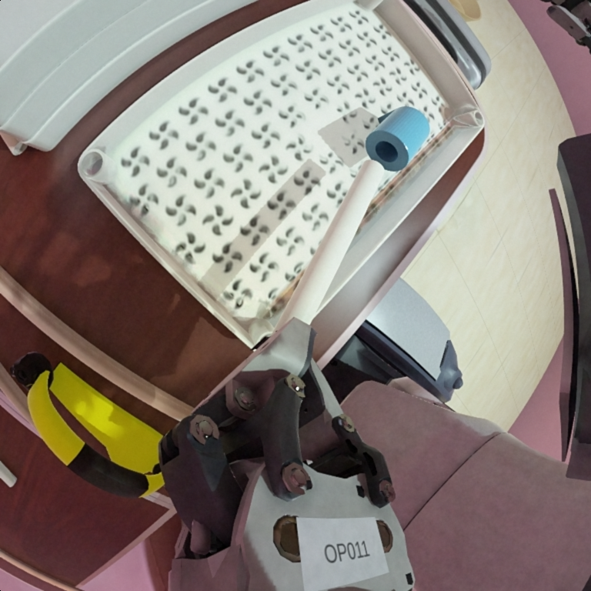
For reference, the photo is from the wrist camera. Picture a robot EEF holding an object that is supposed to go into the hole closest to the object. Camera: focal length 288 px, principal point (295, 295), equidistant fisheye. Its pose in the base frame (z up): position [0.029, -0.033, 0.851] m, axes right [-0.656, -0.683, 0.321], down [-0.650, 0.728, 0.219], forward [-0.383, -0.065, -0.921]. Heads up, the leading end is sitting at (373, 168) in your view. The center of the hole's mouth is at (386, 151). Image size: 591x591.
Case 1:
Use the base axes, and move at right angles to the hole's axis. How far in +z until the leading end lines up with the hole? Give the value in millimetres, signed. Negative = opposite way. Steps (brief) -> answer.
Move right ≈ -0.6 mm, along [-0.95, -0.07, 0.31]
Move away from the camera ≈ -3.6 mm, along [-0.32, 0.21, -0.92]
z: -0.6 × 0.31 + -3.6 × -0.92 = 3.1 mm
=> +3.1

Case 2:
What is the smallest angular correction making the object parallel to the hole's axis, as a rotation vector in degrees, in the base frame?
[0, 2, -10]

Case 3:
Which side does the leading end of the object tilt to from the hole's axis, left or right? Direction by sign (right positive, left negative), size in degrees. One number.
-10

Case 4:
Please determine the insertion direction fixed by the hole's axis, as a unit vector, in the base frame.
[0.00, -0.97, -0.23]

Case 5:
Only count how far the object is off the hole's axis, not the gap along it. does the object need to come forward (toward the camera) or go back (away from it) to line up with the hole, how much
forward, 3.6 mm

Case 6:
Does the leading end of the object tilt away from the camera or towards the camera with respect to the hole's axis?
towards

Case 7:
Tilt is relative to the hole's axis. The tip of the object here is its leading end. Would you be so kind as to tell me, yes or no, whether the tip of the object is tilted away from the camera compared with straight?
No

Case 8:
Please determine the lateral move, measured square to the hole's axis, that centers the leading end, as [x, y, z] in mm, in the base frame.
[1.7, -0.7, 3.2]
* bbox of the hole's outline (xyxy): [375, 141, 397, 162]
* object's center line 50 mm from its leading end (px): (344, 225)
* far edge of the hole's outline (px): (380, 158)
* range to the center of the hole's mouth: 20.9 cm
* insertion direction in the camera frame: [0.59, -0.76, 0.27]
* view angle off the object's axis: 49°
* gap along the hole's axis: 17.9 mm
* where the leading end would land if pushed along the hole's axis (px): (384, 155)
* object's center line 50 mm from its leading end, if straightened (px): (333, 214)
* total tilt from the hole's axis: 11°
